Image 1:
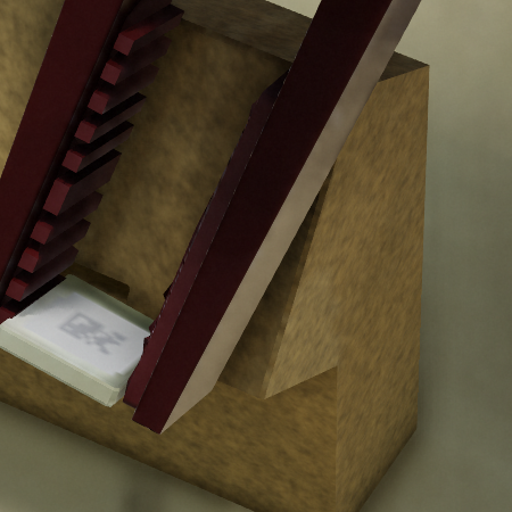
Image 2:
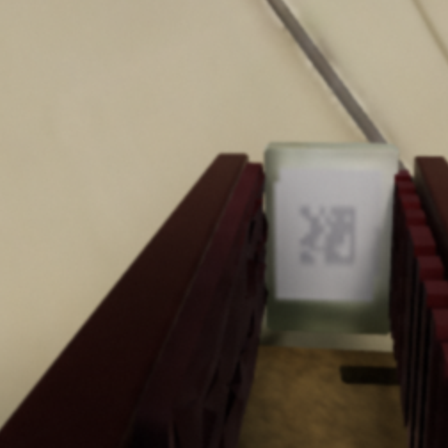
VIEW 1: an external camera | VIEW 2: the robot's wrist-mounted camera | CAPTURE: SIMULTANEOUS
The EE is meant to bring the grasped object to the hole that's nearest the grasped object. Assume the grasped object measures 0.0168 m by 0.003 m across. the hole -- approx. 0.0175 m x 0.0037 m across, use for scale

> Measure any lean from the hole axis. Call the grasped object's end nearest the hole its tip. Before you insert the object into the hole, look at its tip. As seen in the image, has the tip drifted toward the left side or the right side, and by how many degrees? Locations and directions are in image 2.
The right side, 8 degrees
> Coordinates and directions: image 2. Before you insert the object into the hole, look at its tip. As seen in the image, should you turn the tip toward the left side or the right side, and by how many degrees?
The left side, 8 degrees
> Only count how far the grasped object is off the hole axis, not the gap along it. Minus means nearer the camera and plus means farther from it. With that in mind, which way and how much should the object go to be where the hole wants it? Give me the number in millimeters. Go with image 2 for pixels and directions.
+4 mm
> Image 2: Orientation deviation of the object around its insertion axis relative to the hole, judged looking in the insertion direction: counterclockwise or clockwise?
clockwise
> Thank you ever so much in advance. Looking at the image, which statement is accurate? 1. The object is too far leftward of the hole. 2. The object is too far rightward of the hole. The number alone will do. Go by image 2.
1
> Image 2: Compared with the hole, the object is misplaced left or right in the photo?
Left
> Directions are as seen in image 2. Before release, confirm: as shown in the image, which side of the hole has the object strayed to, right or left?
Left
